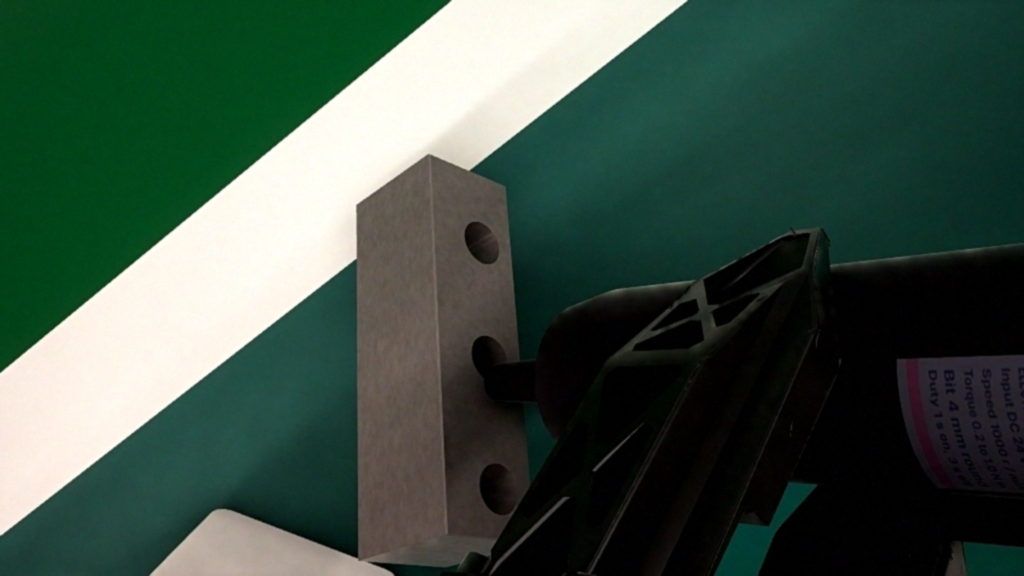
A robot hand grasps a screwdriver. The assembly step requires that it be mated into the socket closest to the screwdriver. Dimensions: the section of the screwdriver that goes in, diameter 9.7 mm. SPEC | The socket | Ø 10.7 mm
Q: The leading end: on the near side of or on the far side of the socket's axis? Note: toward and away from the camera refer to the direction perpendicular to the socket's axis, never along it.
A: near side
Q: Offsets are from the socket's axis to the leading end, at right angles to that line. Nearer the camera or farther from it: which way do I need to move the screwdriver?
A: Farther from it.
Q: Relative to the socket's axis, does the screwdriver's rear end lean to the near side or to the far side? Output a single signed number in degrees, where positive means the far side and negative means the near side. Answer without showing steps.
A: -7.9
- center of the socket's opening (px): x=490, y=358
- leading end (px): x=497, y=382
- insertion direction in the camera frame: [-0.68, 0.36, 0.64]
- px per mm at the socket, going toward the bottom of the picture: 4.6
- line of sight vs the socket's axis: 47.4°
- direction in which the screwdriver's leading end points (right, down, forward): [-0.68, 0.09, 0.73]
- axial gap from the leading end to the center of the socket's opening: 0.14 cm
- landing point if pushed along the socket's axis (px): x=493, y=383
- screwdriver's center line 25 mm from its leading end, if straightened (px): x=582, y=345
